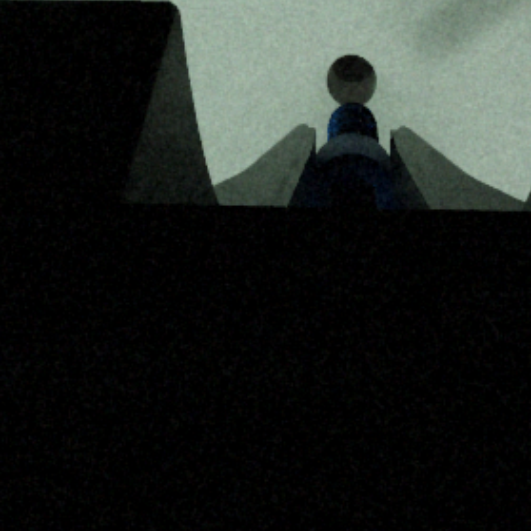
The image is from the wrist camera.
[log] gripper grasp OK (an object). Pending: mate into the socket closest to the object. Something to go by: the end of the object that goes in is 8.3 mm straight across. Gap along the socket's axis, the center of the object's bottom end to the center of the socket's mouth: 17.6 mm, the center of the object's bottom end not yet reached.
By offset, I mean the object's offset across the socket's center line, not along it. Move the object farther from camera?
No

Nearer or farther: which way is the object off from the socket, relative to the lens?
Farther

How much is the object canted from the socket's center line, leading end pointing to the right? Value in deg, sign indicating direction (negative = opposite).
0
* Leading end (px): x=352, y=127
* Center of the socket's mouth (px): x=351, y=80
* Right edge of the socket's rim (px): x=376, y=82
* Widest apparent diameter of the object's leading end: 54 px
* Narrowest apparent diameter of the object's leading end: 49 px
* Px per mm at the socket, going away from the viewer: 5.8
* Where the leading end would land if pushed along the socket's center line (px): x=353, y=93
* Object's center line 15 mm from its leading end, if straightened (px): x=351, y=162
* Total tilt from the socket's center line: 0°
